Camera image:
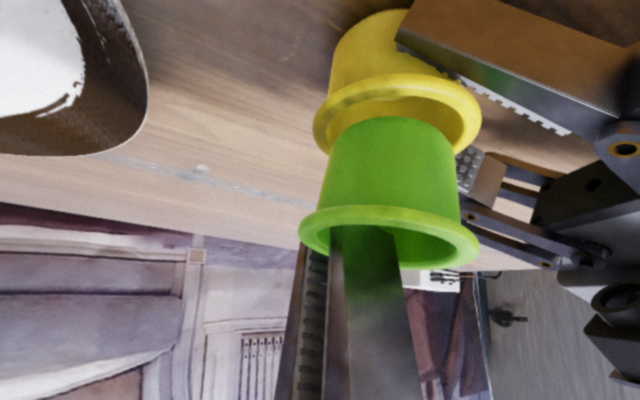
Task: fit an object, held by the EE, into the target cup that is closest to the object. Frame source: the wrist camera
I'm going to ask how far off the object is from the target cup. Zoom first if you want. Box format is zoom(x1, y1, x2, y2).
zoom(240, 20, 520, 300)
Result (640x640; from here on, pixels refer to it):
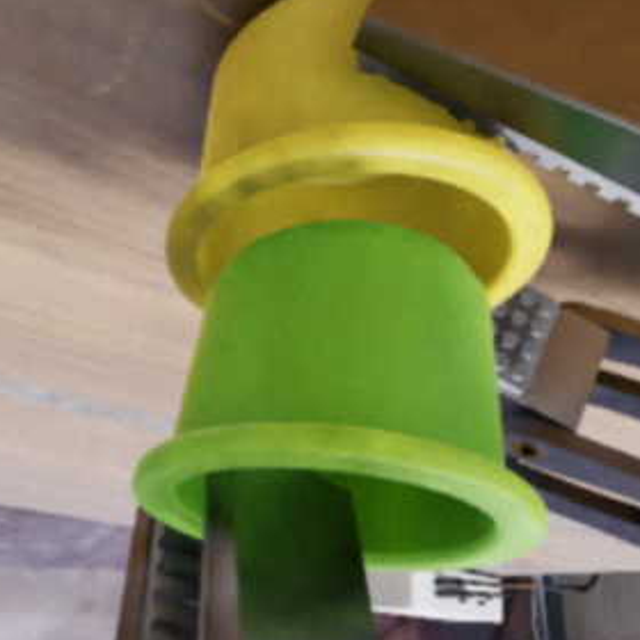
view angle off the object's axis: 56°
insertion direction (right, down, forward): [0.07, -0.94, 0.32]
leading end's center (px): (342, 300)
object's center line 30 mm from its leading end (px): (326, 494)
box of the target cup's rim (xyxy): [195, 176, 512, 338]
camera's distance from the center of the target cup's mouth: 10.7 cm
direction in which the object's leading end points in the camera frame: [0.16, -0.91, 0.39]

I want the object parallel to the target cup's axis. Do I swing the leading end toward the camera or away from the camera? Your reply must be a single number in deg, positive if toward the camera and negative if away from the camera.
6

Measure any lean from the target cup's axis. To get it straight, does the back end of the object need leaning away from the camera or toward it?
Away from the camera
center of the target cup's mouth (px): (346, 273)
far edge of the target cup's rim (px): (346, 338)
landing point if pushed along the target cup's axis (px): (342, 271)
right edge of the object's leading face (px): (475, 302)
